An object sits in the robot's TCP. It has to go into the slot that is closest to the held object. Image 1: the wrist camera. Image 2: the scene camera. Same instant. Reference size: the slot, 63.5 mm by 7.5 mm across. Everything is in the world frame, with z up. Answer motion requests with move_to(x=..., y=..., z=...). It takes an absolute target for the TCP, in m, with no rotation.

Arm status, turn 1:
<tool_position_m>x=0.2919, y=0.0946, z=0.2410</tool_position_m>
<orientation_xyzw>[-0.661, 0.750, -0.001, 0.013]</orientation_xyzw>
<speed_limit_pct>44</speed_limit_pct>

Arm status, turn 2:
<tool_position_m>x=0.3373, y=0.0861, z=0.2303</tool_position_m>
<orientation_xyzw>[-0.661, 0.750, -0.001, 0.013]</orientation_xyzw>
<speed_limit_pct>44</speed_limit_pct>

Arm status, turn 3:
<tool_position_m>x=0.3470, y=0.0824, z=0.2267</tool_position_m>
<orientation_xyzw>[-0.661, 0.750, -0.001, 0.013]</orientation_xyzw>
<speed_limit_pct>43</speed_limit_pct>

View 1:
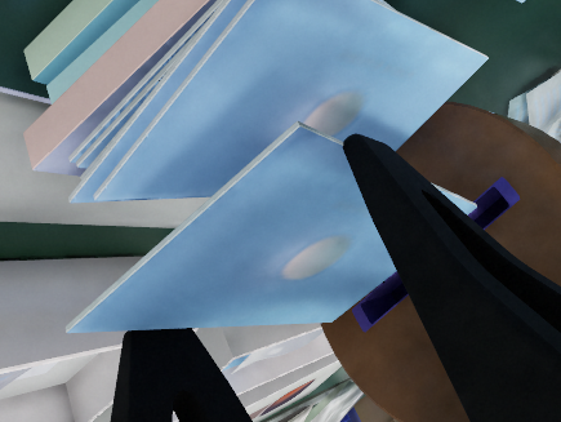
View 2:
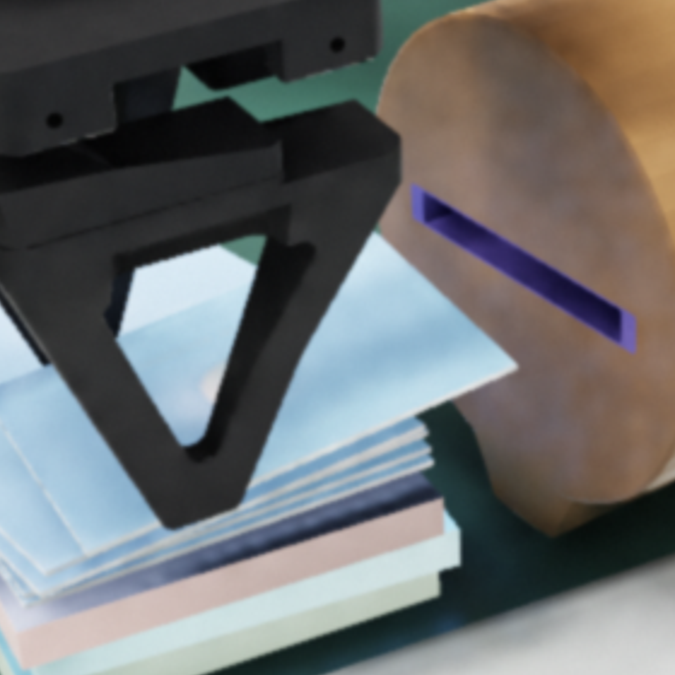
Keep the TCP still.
move_to(x=0.3470, y=0.0824, z=0.2267)
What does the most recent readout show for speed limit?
43%
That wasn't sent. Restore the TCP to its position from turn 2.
move_to(x=0.3373, y=0.0861, z=0.2303)
